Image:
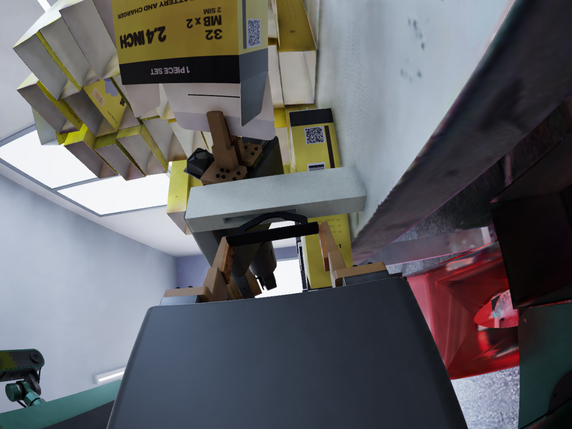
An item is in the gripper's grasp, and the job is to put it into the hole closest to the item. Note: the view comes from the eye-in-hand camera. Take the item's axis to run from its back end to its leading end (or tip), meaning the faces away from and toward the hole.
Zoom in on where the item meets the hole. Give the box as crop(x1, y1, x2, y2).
crop(160, 120, 360, 320)
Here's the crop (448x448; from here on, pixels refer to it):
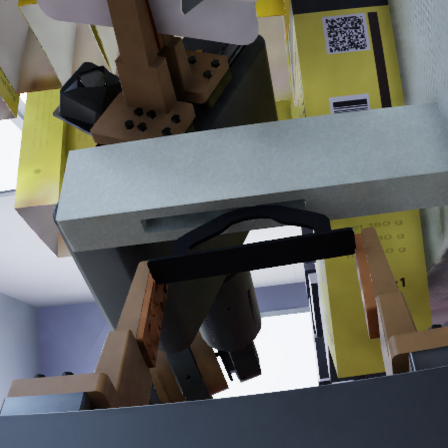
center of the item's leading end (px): (250,208)
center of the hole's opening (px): (223,216)
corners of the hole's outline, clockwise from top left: (139,220), (304,198), (306,213), (145,233)
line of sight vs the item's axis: 37.1°
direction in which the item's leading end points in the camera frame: [-0.04, -0.61, 0.79]
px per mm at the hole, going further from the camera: 1.9
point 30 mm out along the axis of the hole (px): (225,291)
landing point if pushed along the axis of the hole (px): (250,205)
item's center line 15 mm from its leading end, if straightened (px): (252,244)
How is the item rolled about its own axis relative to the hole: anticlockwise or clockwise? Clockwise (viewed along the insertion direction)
anticlockwise
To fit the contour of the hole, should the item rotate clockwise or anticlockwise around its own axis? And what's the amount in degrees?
3.4° clockwise
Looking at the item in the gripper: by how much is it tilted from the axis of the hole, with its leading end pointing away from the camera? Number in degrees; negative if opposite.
11.8
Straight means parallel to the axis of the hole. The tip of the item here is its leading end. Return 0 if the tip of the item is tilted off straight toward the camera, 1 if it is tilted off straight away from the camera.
1
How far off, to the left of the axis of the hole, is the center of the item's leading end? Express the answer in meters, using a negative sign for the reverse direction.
-0.0093
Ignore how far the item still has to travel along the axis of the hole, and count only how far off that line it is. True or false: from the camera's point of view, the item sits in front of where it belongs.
True
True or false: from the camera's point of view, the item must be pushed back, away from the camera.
True
